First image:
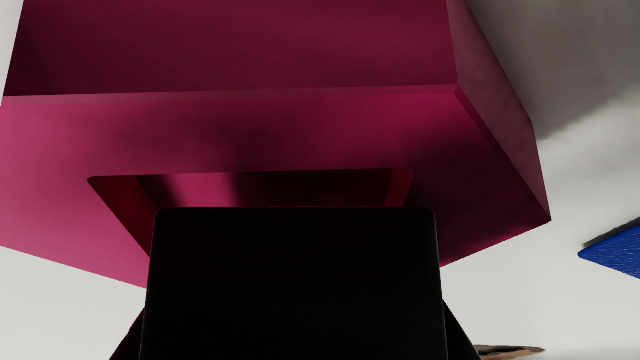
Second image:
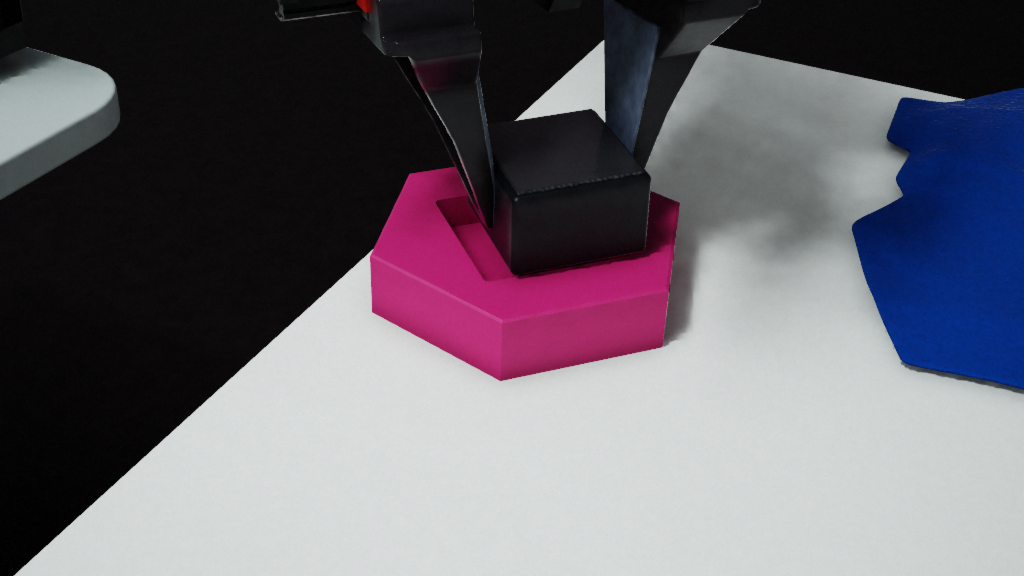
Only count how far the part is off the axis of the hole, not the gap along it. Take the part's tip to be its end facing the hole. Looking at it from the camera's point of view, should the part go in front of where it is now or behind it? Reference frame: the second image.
behind
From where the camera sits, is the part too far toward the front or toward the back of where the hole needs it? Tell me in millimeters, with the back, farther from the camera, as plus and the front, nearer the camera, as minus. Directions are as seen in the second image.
-2.4 mm
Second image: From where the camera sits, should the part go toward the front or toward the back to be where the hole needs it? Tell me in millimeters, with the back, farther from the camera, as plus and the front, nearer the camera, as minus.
+2.4 mm
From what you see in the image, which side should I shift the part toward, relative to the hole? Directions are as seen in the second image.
The left
